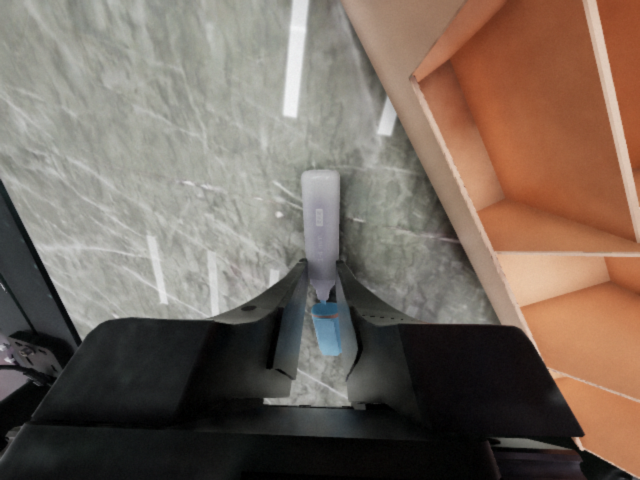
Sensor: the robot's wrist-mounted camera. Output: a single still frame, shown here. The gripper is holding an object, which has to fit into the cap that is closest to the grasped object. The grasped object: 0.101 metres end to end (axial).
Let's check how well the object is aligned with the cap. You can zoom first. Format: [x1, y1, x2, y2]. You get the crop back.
[280, 250, 380, 350]
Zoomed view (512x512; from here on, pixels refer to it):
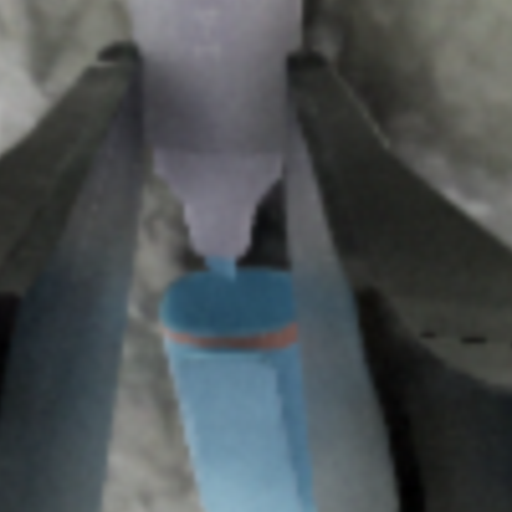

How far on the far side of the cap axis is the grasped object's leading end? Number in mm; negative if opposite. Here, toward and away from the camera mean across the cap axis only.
-0.2

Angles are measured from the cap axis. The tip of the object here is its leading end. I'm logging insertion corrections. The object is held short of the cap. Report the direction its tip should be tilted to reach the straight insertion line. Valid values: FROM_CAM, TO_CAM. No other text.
TO_CAM

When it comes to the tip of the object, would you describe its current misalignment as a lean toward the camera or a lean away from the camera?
Away

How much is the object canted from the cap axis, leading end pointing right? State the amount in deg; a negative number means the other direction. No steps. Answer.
-8

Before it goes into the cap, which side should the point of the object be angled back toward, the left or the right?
It should be angled back toward the right.
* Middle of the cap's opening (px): (231, 300)
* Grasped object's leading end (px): (226, 275)
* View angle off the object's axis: 48°
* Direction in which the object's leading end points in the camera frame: [0.02, 0.91, 0.41]
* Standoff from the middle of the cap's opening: 5.1 mm
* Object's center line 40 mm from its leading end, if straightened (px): (183, 51)
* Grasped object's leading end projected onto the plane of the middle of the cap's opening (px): (231, 301)
